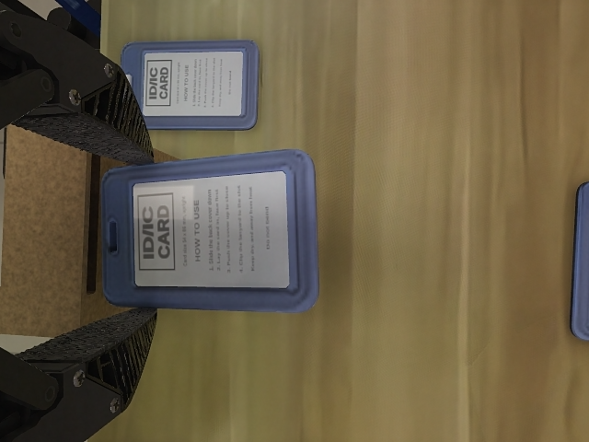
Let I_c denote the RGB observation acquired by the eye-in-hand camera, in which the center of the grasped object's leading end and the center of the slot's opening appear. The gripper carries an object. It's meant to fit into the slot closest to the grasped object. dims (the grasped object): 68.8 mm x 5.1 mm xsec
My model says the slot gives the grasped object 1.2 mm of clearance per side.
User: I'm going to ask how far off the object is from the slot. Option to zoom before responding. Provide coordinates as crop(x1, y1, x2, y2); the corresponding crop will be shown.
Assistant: crop(60, 30, 400, 370)
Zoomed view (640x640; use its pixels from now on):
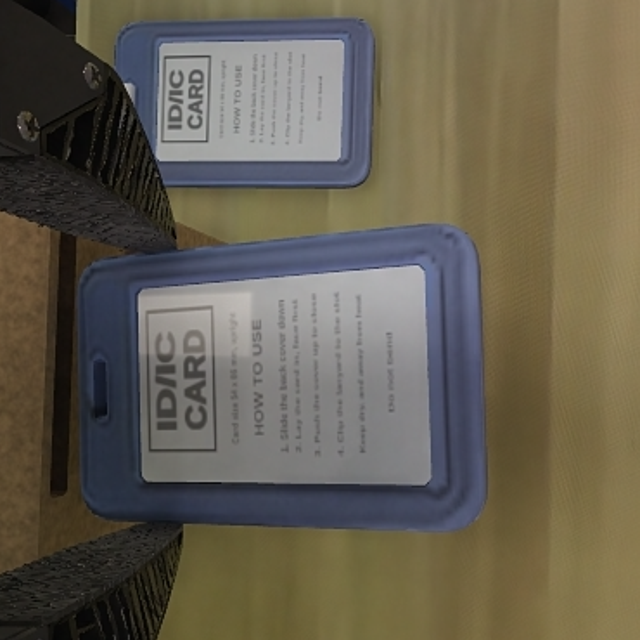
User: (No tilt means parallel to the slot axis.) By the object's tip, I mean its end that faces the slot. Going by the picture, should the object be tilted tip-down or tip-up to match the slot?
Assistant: tip-up
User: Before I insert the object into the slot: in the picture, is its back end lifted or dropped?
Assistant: Lifted
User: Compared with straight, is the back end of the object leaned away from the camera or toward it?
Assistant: Toward the camera
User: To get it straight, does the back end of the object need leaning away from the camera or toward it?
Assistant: Away from the camera
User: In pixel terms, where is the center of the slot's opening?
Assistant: (63, 363)
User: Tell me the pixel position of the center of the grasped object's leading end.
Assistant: (83, 389)
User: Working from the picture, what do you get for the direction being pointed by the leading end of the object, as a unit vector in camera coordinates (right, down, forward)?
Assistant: [-0.95, 0.04, 0.31]
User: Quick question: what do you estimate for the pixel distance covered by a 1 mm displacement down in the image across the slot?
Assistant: 3.7
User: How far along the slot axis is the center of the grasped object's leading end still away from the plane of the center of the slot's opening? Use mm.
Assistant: 5.8 mm
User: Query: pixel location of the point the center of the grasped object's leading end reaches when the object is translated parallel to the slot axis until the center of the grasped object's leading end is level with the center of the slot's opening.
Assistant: (63, 388)
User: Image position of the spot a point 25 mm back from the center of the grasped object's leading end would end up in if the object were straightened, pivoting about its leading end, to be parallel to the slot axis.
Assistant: (172, 393)
